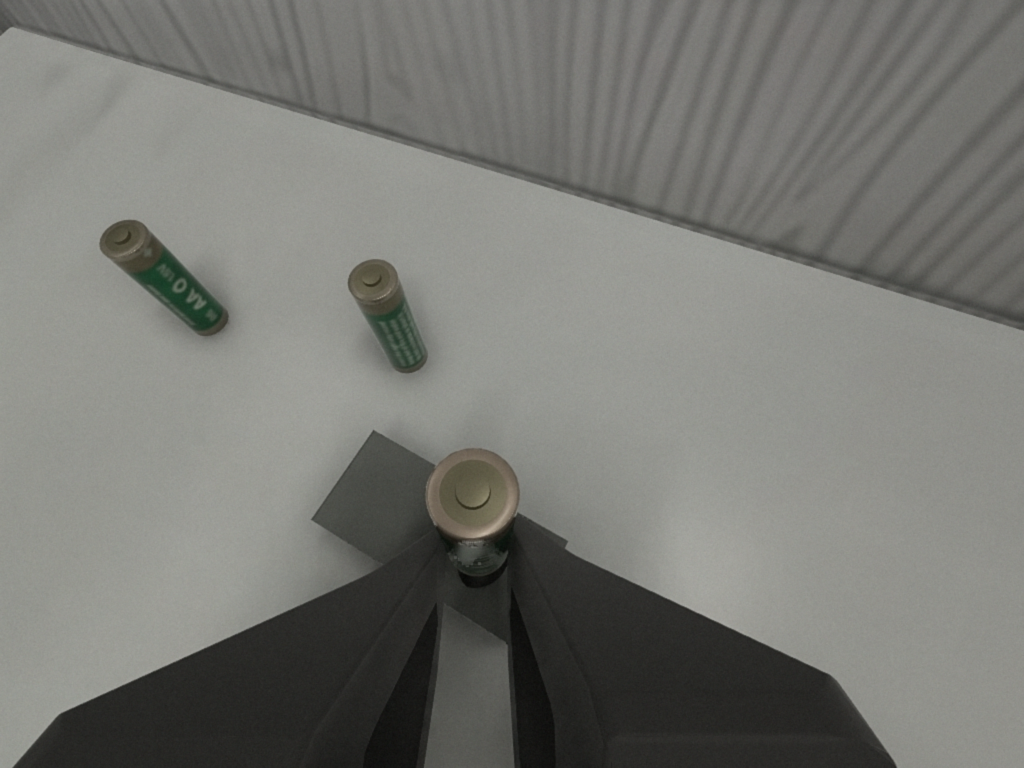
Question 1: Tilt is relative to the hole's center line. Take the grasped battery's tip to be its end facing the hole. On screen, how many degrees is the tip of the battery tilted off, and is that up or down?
2°, down
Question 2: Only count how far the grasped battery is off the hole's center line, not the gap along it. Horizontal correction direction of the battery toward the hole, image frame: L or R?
L
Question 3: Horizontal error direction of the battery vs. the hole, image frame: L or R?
R
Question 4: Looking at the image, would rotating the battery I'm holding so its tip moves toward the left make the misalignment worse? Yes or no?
Yes
